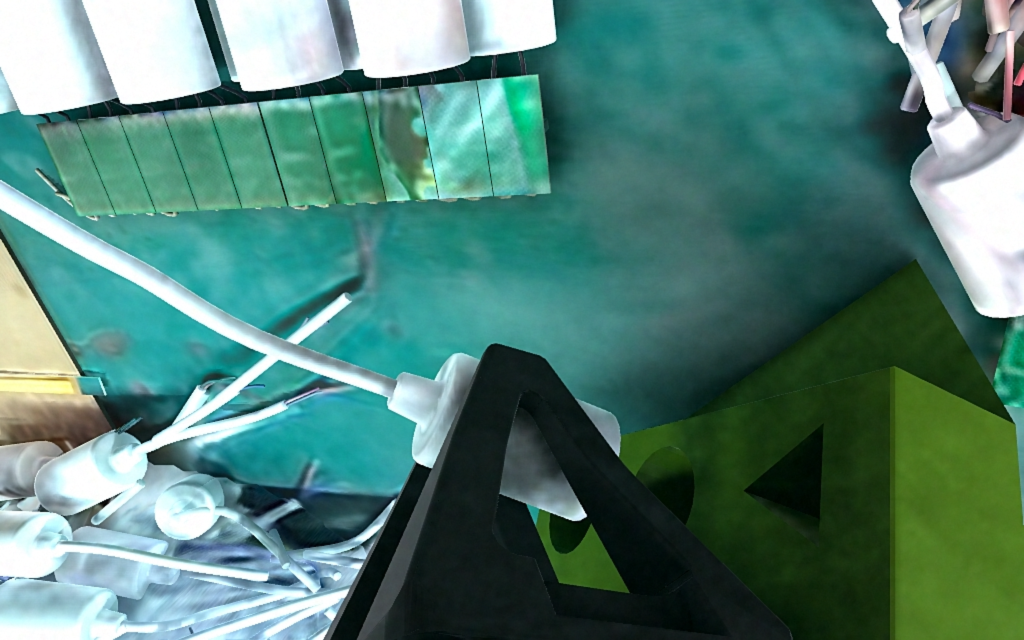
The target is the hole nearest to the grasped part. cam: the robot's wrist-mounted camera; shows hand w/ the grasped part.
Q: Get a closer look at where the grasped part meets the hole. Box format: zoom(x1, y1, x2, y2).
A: zoom(270, 50, 860, 640)
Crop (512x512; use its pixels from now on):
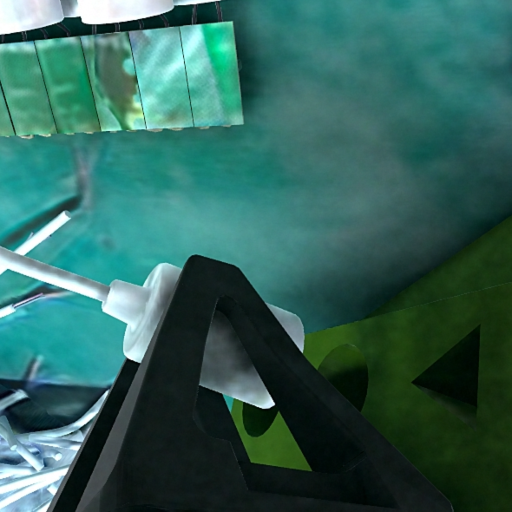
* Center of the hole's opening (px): (337, 389)
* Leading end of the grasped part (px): (278, 360)
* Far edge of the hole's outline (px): (312, 381)
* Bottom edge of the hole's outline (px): (323, 436)
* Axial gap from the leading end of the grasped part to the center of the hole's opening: 22.9 mm
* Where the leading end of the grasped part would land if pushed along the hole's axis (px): (345, 384)
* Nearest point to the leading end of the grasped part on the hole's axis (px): (270, 366)

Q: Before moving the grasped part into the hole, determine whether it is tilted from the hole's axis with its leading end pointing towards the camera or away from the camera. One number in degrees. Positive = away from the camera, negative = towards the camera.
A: -4

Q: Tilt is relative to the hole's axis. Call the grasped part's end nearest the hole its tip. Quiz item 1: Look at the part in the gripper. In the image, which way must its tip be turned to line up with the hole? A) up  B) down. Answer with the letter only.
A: A

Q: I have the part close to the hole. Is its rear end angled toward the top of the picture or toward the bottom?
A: Top

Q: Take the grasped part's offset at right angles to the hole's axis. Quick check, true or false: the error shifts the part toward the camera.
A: True
